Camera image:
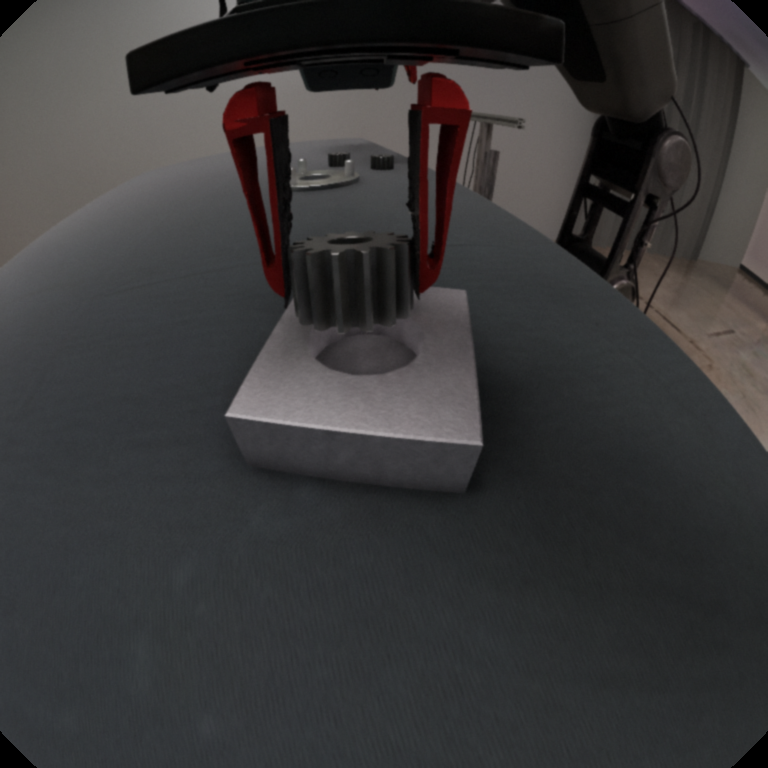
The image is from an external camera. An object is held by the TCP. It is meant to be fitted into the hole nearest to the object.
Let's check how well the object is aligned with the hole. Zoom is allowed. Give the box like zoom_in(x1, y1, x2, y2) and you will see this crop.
zoom_in(220, 200, 470, 450)
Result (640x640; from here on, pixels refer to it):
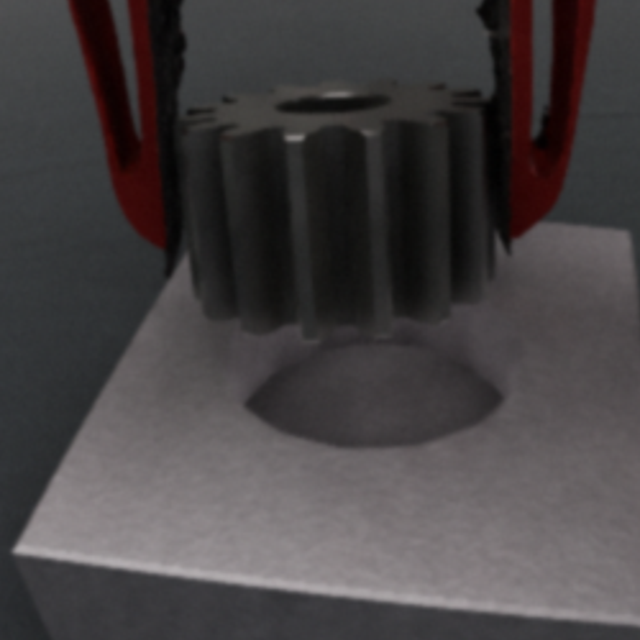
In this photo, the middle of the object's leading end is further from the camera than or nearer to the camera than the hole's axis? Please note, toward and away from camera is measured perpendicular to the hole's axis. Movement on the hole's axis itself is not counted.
Nearer
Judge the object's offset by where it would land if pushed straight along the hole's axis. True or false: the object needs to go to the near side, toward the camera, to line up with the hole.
False
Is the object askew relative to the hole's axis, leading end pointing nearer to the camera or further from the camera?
Nearer
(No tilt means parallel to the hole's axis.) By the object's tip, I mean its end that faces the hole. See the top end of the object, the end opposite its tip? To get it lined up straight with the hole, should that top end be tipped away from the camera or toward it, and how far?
Toward the camera, 11 degrees.
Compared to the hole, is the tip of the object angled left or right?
Right.
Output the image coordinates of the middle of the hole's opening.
(373, 348)
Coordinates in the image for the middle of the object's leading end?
(344, 281)
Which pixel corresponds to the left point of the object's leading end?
(196, 291)
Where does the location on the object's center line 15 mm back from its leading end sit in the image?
(338, 179)
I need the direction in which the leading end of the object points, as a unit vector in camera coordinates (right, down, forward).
[0.03, 0.84, 0.54]
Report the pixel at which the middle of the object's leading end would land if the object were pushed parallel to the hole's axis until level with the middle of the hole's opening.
(347, 354)
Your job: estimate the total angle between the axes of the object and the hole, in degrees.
11
